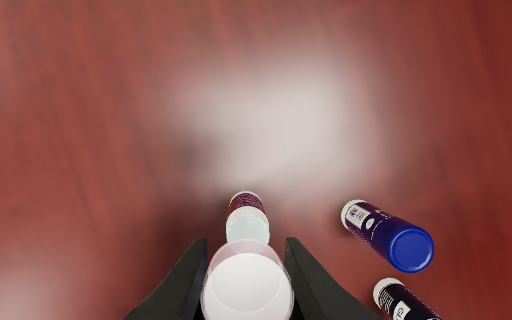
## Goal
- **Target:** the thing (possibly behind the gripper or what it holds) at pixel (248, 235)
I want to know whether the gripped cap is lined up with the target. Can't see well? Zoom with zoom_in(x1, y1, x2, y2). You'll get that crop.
zoom_in(150, 100, 370, 320)
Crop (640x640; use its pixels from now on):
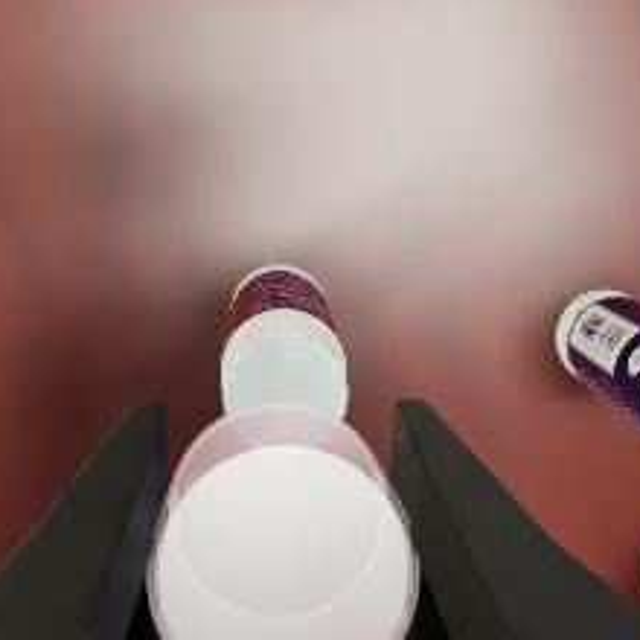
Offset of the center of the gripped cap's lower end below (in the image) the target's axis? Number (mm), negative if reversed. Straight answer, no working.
-4.7
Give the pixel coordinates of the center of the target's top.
(285, 395)
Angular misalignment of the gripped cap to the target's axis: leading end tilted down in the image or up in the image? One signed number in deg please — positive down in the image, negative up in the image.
6
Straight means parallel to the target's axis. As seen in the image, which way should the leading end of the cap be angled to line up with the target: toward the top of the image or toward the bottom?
top
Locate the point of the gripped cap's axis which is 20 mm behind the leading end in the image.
(283, 562)
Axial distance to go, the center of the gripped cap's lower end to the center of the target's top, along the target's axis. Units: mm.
Hard to tell from nearly end-on: about 64 to 85 mm. A look from the side would help.
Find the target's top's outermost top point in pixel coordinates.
(285, 332)
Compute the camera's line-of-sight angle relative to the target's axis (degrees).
14 deg
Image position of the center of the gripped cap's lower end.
(278, 512)
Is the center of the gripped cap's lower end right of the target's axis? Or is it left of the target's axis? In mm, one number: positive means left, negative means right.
2.1
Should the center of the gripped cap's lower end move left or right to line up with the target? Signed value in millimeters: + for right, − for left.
2.1
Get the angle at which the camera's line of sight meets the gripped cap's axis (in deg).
13 deg
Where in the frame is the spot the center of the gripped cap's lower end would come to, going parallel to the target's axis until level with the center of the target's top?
(273, 369)
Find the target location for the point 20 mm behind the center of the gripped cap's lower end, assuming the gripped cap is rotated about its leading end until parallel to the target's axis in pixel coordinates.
(281, 584)
